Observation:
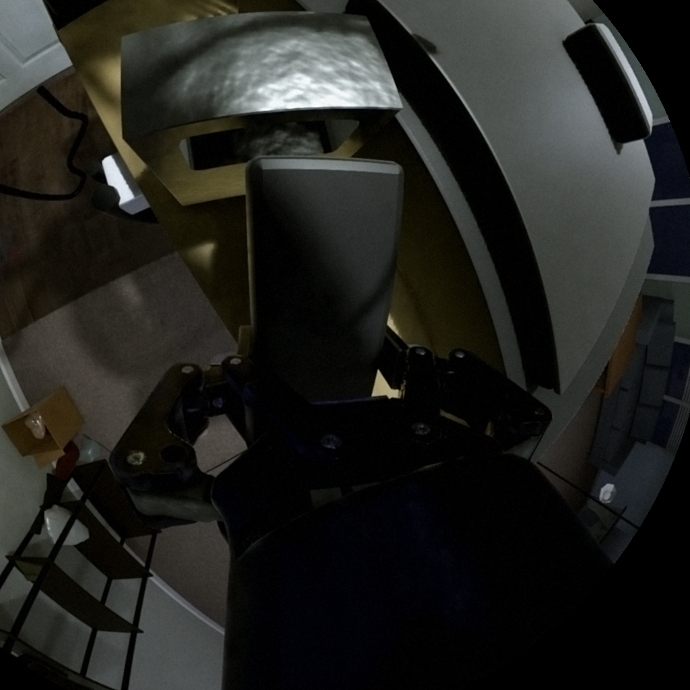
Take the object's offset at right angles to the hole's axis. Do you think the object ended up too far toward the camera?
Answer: No

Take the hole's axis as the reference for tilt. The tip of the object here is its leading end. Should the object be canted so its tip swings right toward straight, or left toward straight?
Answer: Left

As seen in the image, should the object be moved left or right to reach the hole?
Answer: Left

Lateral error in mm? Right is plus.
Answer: 21.0 mm

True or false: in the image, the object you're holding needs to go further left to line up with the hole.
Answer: True

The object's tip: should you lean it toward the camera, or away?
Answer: away
